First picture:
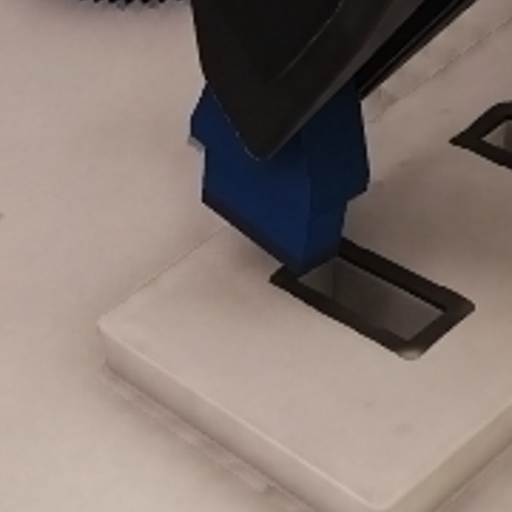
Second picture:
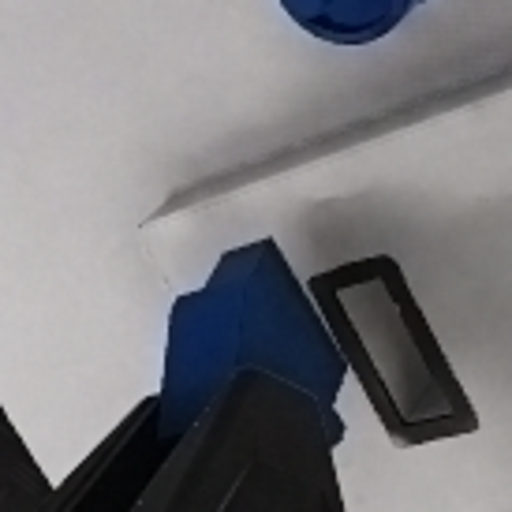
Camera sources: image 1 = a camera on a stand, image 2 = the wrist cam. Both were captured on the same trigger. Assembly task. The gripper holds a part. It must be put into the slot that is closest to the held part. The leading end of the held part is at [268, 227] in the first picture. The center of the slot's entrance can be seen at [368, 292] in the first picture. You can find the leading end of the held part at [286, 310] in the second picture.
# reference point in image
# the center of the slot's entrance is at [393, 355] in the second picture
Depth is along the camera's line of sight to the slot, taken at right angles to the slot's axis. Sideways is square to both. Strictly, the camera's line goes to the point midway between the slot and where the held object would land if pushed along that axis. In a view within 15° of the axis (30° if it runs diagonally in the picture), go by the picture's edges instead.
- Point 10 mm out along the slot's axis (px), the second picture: [360, 403]
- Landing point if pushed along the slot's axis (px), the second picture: [313, 278]
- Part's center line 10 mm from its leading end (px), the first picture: [276, 158]
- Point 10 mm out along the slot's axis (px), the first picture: [366, 226]

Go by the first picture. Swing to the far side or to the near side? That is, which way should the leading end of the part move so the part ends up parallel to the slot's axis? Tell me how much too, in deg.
Near side, 1 degree
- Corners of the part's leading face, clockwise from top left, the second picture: [221, 252], [271, 236], [348, 366], [299, 379]

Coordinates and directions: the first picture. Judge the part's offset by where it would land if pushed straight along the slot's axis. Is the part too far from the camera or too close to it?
Too far from the camera, by 5.2 mm.

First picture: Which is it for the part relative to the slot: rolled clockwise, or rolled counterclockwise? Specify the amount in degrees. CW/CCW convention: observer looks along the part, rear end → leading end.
Clockwise, 3 degrees
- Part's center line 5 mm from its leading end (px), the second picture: [274, 337]
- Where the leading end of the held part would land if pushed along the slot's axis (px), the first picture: [273, 275]
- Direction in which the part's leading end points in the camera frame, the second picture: [0.26, -0.51, 0.82]
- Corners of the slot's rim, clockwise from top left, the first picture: [290, 277], [331, 246], [449, 307], [408, 341]
